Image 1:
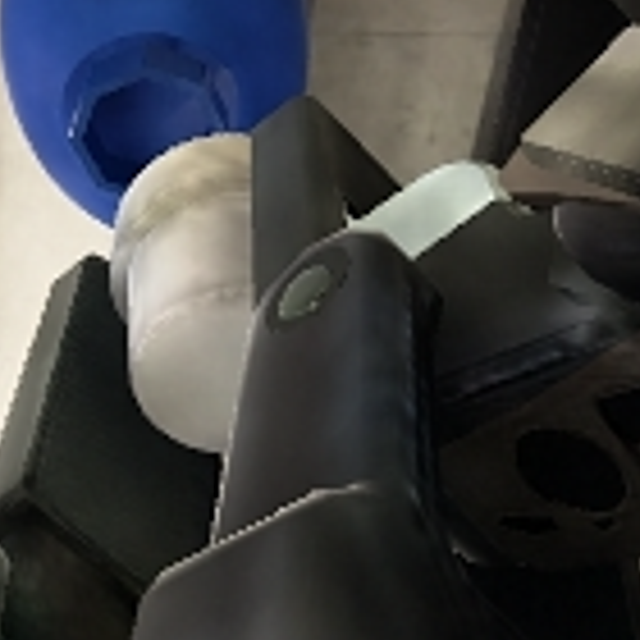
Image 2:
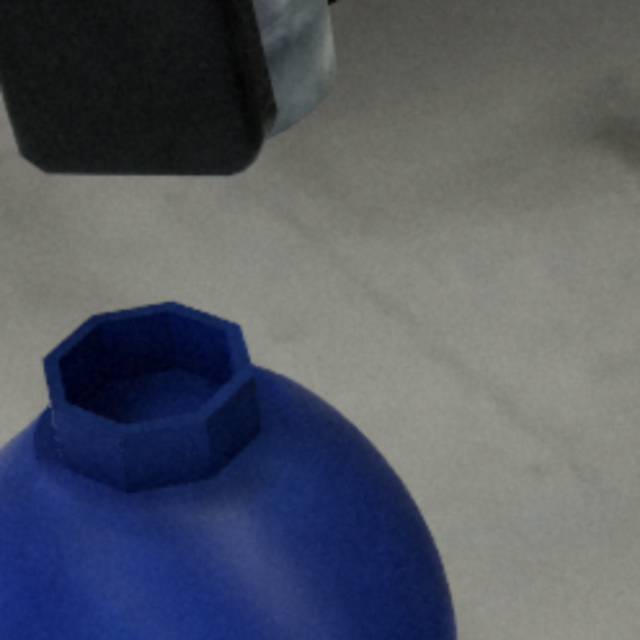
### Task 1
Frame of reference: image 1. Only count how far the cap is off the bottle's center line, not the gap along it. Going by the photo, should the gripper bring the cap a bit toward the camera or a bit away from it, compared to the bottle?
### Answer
A bit away from the camera, 2.3 mm.
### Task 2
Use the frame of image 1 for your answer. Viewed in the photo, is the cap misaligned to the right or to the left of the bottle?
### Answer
Right
